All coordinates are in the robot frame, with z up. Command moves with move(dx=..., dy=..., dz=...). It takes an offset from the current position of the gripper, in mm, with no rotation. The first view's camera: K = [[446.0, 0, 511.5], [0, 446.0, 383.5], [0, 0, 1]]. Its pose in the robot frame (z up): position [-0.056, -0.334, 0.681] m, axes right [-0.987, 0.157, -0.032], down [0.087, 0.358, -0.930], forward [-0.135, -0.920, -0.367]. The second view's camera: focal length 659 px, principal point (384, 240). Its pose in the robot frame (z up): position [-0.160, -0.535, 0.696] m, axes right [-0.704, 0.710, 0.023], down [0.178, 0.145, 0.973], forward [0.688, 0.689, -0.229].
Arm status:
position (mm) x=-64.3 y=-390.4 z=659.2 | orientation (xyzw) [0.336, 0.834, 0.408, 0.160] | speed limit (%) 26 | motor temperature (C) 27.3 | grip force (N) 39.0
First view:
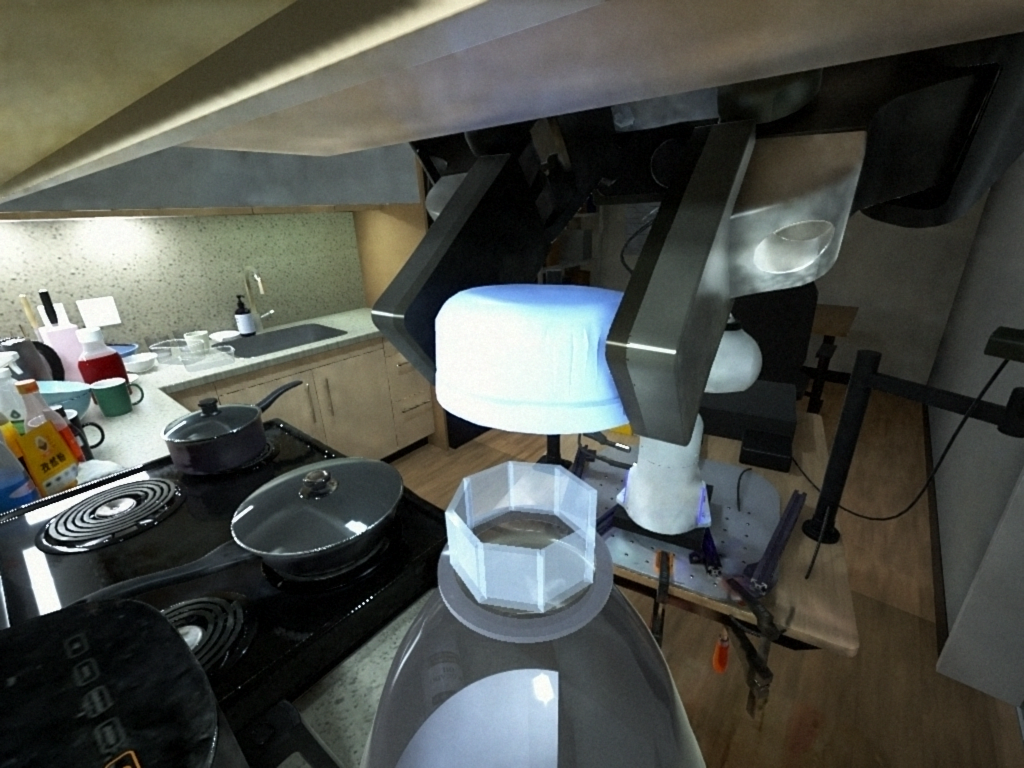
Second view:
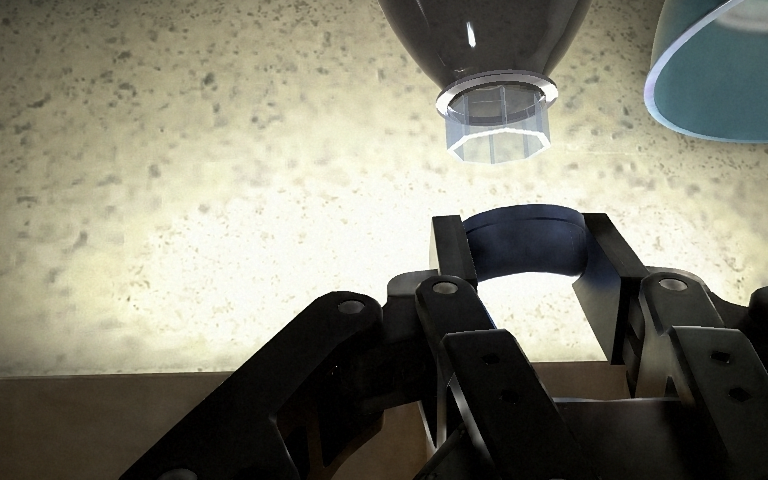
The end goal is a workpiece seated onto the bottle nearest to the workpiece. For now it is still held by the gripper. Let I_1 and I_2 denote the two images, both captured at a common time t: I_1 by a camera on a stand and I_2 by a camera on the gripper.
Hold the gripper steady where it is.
move(dx=0.0, dy=0.0, dz=0.0)
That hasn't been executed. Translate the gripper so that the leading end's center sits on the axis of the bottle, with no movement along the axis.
move(dx=3.1, dy=-1.8, dz=0.0)
